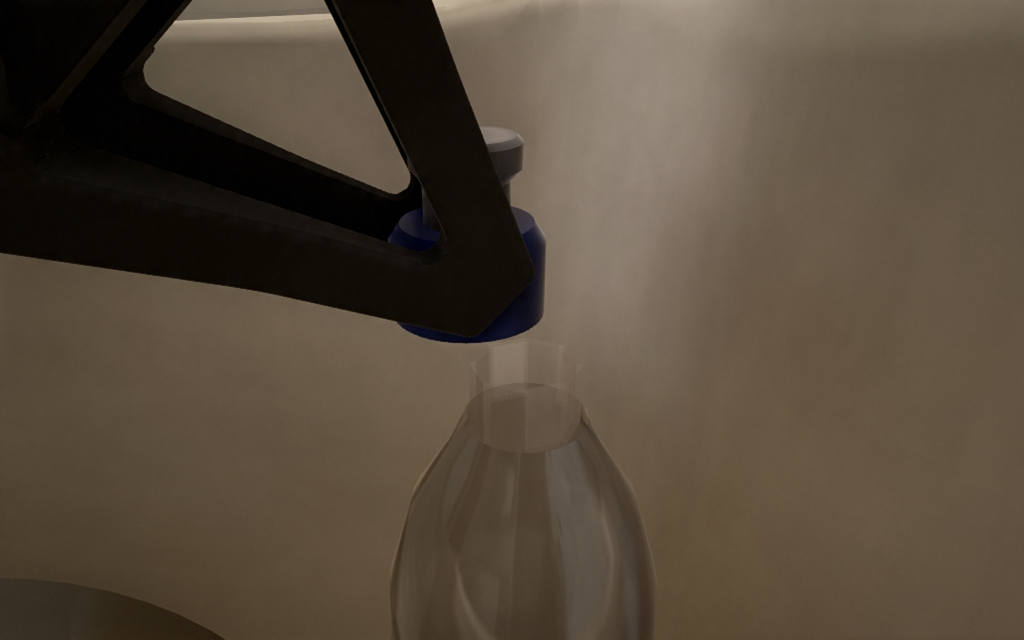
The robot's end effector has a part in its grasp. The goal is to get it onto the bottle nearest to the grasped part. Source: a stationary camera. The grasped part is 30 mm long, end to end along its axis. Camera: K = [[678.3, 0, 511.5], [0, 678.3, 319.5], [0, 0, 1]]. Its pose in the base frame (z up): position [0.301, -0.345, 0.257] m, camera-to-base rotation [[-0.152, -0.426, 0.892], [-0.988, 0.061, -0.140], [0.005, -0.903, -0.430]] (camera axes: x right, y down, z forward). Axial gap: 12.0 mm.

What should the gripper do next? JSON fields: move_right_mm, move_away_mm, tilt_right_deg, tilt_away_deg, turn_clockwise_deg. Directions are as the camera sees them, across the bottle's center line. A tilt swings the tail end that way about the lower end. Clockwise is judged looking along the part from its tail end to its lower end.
{"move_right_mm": 10.2, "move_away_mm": 1.4, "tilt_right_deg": 0, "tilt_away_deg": 1, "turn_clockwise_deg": 0}
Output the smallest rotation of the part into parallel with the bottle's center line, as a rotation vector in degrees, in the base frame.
[0, 1, 0]
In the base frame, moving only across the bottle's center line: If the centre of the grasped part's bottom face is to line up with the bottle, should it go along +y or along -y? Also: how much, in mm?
10.3 mm -y
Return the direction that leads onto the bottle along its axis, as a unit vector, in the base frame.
[0.00, 0.00, -1.00]
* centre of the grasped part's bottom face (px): x=469, y=308
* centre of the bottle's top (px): x=526, y=363
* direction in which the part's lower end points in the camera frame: [-0.01, 0.90, 0.44]
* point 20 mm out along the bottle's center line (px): x=527, y=262
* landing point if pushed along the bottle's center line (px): x=470, y=367
